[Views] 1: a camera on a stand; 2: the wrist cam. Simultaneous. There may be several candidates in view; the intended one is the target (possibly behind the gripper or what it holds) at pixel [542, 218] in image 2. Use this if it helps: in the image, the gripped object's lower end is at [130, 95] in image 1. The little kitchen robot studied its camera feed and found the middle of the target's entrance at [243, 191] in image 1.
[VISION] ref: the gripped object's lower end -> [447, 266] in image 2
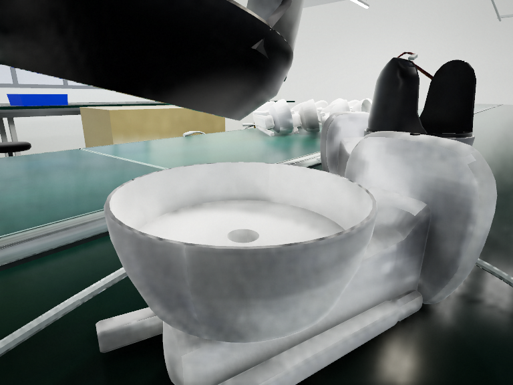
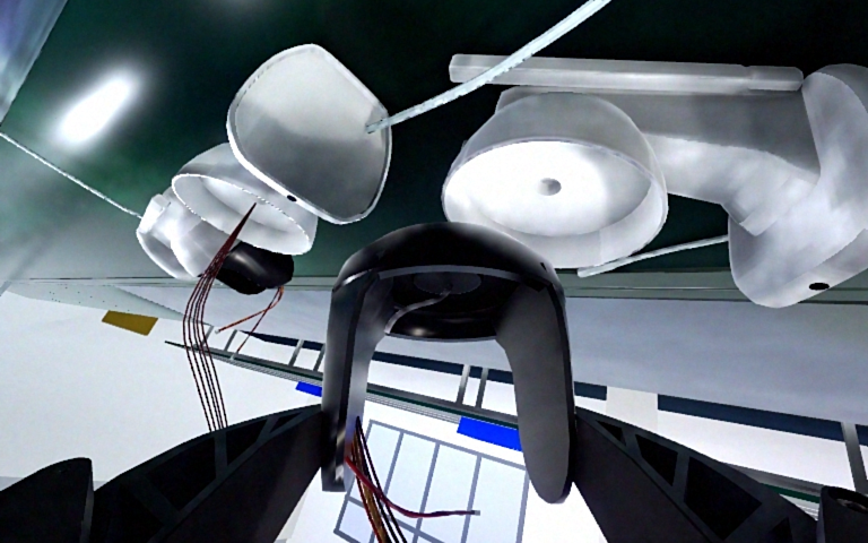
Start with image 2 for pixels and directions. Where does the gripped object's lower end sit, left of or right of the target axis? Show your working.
Leading end at [447, 266], target at [542, 218]
Gap along the axis ≈ 32.6 mm
Pushed straight in, it lands at [465, 202]
Its miss has a component of 78.8 px left
Scale that way ≈ 2.31 px/mm
Offset = 78.8 / 2.31 = 34.1 mm
Final answer: Left
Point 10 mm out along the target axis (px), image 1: [243, 164]
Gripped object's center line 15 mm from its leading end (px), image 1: [138, 40]
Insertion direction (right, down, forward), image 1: [0.00, 0.96, 0.29]
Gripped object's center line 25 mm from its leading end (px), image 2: [446, 325]
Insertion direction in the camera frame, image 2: [0.26, -0.87, 0.42]
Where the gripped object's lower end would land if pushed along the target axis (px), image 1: [141, 203]
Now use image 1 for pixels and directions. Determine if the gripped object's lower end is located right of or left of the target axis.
Left
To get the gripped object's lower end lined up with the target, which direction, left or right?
Right
